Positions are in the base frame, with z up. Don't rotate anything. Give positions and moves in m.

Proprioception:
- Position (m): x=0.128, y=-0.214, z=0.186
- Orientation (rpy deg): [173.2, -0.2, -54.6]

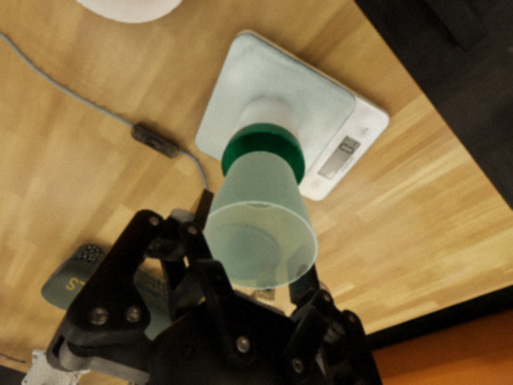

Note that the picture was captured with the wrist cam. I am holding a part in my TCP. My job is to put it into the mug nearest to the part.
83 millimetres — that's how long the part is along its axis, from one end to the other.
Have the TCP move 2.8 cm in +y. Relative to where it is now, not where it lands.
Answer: x=0.000, y=0.028, z=0.000
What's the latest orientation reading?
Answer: [173.2, -0.2, -54.6]
